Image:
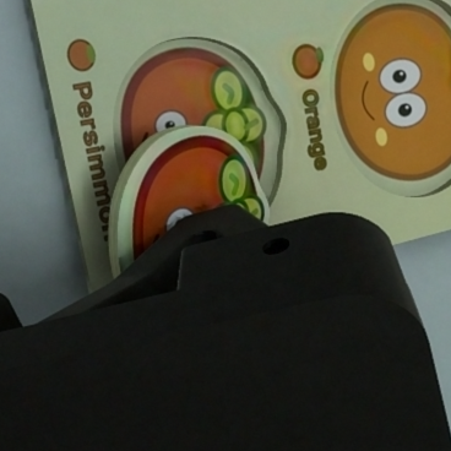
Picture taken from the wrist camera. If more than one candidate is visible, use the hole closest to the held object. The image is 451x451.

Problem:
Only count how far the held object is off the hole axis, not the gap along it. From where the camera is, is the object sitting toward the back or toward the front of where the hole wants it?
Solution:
front

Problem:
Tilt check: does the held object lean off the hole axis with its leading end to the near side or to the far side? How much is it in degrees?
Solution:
Near side, 21 degrees

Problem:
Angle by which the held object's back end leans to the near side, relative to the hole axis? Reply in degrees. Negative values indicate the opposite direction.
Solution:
-21
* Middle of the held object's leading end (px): (189, 231)
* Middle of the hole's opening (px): (200, 140)
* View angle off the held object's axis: 41 degrees
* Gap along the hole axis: 13.5 mm
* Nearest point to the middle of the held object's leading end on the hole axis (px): (218, 139)
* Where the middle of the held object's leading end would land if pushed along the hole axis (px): (173, 226)
